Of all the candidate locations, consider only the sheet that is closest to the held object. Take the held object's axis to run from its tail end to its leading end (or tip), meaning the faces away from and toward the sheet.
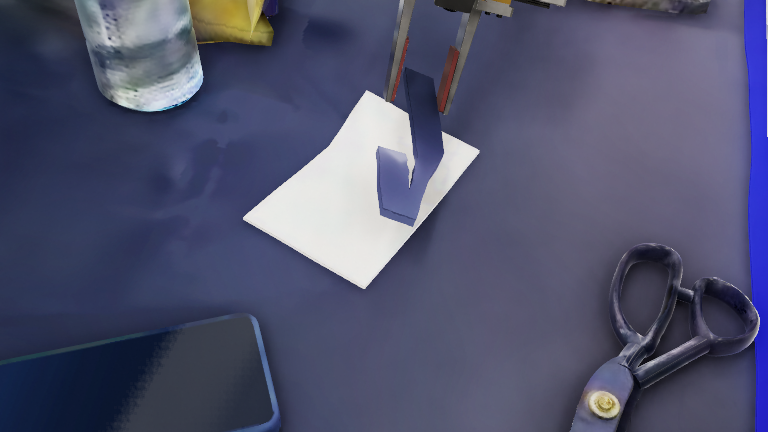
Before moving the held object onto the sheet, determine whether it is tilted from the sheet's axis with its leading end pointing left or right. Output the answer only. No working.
Left
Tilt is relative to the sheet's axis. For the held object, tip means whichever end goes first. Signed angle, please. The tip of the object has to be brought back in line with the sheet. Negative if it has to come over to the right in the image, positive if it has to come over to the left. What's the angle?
-13°
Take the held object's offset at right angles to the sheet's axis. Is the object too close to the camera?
Yes.
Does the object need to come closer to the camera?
No.
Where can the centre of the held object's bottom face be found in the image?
(412, 145)
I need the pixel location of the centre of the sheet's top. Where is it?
(367, 177)
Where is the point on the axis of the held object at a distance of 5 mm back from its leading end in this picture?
(414, 139)
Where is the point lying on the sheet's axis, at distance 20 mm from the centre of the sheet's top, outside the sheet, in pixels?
(367, 155)
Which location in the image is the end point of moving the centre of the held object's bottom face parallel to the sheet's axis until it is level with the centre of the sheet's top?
(408, 186)
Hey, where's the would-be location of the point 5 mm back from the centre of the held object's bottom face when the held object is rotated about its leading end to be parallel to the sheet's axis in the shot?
(412, 139)
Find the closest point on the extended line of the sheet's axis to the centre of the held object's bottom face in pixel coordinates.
(368, 136)
